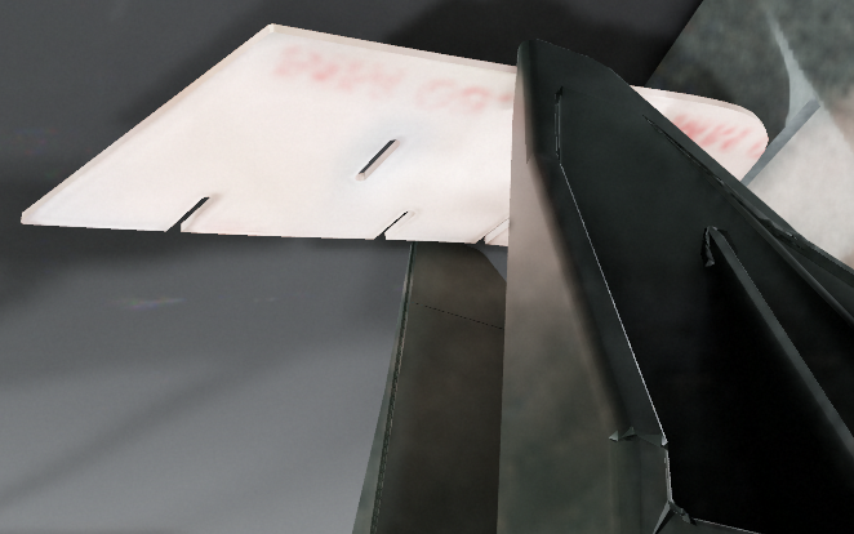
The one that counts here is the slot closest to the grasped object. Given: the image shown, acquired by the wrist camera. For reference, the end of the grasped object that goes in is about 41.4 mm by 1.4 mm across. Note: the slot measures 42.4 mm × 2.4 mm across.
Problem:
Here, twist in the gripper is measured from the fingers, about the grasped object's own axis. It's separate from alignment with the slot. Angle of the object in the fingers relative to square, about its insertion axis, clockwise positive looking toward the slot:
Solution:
+4°
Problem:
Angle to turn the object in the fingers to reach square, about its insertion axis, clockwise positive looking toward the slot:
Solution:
-4°
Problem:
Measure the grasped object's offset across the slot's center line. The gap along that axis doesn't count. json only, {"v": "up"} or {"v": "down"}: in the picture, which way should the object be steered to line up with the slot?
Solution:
{"v": "up"}
